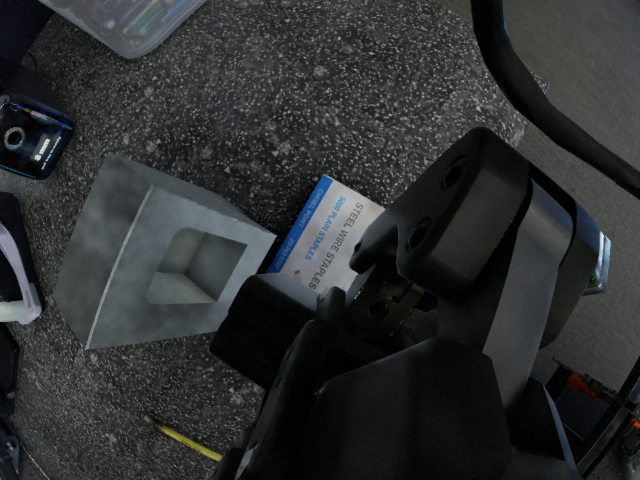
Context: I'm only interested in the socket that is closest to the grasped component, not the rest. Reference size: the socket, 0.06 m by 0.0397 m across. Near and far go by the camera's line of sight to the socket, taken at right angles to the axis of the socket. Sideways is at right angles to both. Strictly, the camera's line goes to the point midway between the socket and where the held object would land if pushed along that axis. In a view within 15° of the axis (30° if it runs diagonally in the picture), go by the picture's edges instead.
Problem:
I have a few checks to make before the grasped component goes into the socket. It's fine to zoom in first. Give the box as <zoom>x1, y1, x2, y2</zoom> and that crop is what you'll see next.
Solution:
<zoom>90, 150, 330, 390</zoom>
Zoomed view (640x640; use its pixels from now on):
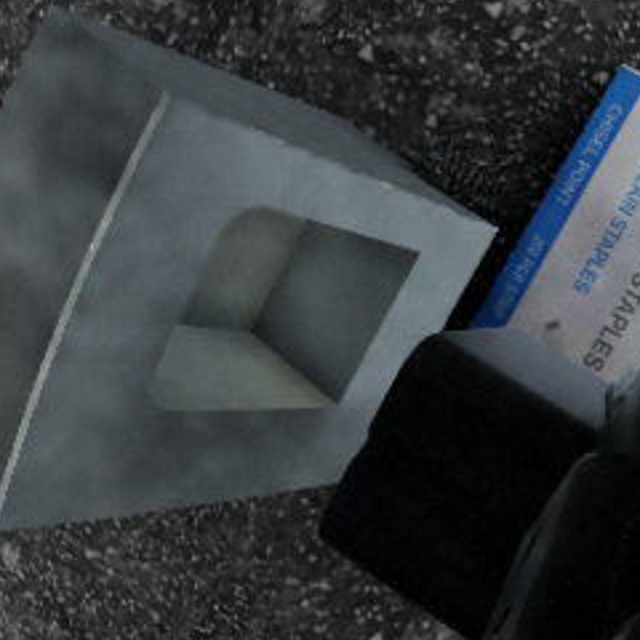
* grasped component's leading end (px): [419, 418]
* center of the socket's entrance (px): [294, 322]
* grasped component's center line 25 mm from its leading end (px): [539, 495]
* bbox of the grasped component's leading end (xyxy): [298, 323, 510, 546]
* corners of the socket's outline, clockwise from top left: [236, 197], [422, 252], [337, 407], [136, 411]
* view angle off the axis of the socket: 56.9 deg
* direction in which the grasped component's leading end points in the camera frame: [-0.86, -0.50, 0.14]
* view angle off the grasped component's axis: 77.3 deg
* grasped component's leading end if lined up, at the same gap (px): [408, 412]
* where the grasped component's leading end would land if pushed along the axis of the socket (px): [308, 331]
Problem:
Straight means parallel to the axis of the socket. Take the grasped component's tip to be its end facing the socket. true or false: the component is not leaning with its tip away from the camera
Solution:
true
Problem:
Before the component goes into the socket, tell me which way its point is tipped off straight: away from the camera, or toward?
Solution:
Toward
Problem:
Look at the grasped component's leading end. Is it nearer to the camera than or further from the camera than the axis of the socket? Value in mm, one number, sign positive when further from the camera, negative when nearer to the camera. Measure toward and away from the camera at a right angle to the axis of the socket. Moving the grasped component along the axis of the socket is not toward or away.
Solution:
+6
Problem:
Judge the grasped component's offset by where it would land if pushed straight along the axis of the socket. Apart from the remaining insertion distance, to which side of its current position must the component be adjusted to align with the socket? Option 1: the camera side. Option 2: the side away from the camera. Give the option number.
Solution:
1
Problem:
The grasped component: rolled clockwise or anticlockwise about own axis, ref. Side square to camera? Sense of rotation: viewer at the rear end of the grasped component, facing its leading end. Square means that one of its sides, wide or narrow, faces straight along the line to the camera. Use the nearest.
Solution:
anticlockwise
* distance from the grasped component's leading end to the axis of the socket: 6 mm
